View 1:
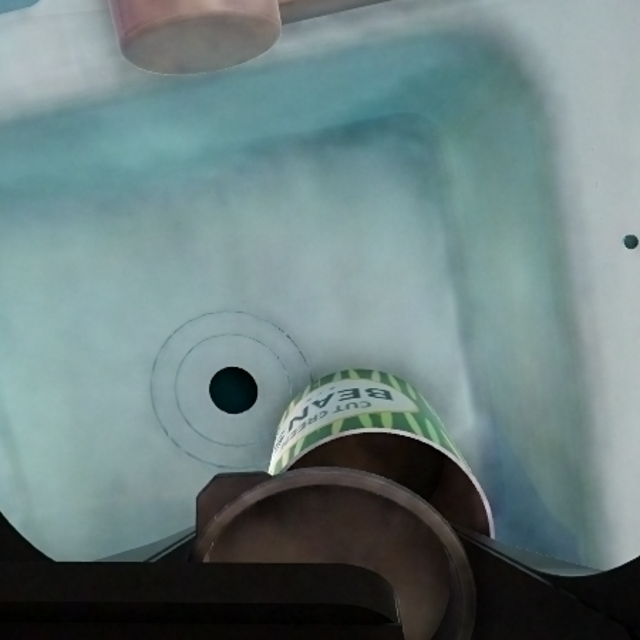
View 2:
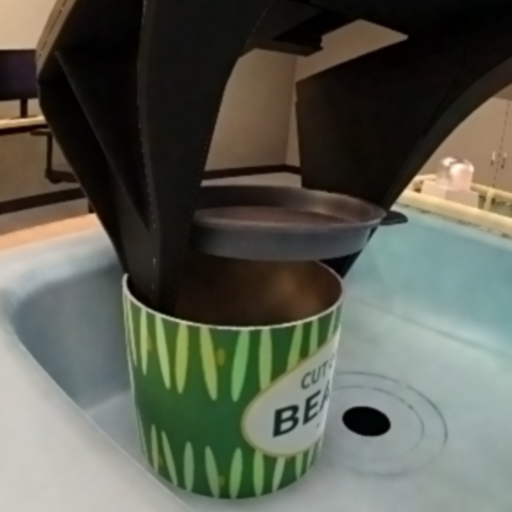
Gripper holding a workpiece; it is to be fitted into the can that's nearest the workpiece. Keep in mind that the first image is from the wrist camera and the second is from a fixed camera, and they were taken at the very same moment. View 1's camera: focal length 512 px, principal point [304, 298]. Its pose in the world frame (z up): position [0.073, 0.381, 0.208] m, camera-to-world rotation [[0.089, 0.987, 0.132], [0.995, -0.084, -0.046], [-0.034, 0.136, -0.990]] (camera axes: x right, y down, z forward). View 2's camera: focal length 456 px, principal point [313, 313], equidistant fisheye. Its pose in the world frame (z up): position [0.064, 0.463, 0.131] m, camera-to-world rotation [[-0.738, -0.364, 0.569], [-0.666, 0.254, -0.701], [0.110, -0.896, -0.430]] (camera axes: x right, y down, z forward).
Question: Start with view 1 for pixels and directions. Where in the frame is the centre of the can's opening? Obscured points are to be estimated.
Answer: [374, 541]

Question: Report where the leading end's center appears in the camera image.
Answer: [327, 576]

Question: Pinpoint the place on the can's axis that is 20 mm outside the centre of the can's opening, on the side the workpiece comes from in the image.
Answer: [383, 595]

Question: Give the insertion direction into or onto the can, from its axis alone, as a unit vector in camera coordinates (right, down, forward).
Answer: [0.03, -0.14, 0.99]

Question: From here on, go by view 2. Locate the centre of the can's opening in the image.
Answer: [234, 276]

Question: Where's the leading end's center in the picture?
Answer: [267, 231]

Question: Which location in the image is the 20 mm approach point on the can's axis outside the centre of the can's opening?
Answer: [238, 205]

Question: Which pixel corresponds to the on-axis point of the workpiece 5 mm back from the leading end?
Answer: [268, 214]

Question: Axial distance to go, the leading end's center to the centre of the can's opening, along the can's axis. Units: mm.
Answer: 10.7 mm

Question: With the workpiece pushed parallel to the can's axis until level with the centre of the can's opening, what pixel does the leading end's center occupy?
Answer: [264, 266]

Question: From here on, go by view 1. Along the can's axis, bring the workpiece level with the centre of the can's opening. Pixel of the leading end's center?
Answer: [327, 548]

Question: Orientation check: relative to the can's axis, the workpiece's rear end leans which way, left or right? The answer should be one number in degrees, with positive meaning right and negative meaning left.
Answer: -0.8

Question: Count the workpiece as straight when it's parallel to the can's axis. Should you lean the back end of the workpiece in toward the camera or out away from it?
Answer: toward

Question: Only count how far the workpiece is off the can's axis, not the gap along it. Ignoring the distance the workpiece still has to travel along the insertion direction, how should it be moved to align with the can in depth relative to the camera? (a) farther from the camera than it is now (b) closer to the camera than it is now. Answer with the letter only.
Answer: b

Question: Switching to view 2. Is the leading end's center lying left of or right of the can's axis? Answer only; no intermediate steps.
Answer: Right
